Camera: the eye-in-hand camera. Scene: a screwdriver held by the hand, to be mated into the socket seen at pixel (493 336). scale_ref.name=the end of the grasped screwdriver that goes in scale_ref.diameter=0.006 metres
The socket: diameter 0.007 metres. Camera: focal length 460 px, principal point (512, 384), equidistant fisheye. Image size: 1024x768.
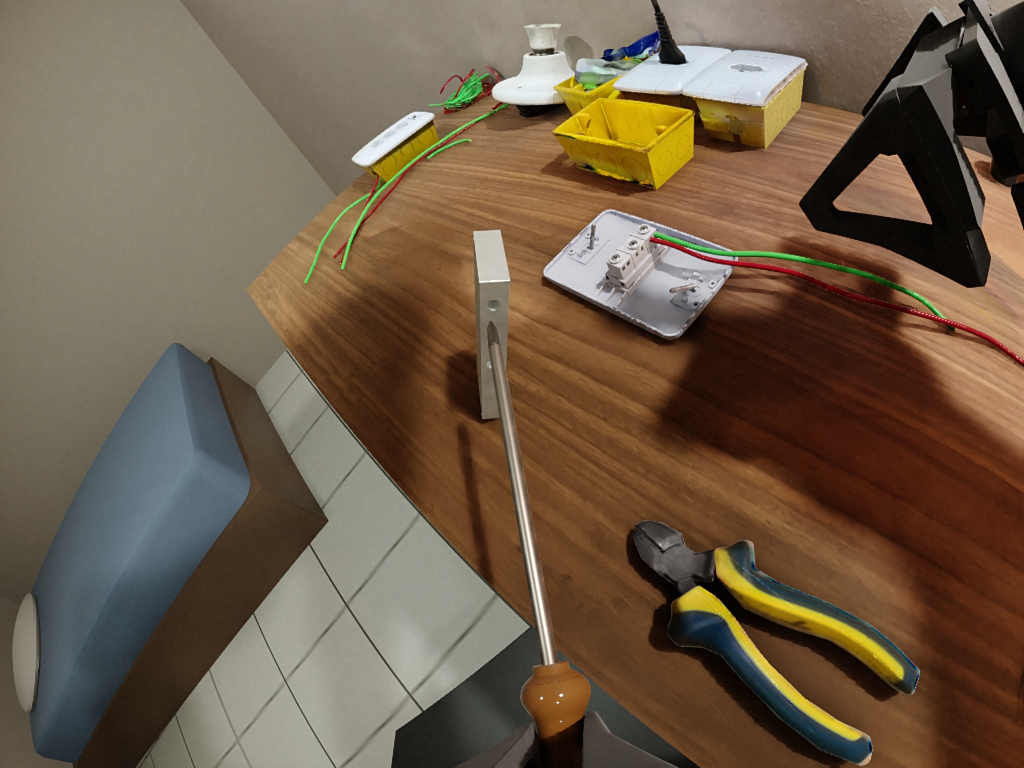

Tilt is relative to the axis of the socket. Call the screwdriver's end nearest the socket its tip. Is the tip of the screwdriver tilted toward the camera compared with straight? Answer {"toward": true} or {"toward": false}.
{"toward": true}
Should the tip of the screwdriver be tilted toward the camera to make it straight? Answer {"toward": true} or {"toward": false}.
{"toward": false}
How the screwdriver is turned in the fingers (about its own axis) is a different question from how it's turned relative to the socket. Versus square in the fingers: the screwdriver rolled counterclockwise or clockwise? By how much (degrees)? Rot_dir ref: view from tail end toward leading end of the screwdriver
Can't tell exactly from this view: somewhere between 24.0 degrees clockwise and 5.0 degrees counterclockwise. I'd look again from closer, or from another side.
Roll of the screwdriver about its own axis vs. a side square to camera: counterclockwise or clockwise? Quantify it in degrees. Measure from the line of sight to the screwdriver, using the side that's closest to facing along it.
Can't tell exactly from this view: probably between 17.0 degrees clockwise and 12.0 degrees counterclockwise. A closer look or another angle would help.
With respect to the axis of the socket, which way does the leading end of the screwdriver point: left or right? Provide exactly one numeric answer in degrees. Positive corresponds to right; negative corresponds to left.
-1.3
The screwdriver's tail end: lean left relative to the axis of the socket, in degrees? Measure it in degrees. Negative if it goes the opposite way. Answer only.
-1.3
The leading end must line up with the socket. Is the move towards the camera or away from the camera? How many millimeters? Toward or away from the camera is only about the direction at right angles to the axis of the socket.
away, 19.6 mm
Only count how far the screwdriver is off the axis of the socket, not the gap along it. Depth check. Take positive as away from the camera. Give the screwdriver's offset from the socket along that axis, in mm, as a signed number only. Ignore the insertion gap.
-19.6
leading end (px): (490, 321)
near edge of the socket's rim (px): (492, 331)
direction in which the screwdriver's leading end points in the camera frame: [-0.16, -0.85, 0.50]
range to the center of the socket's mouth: 23.0 cm
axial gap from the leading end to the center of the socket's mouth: 9.0 mm
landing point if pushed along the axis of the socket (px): (488, 308)
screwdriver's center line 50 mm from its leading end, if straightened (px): (502, 412)
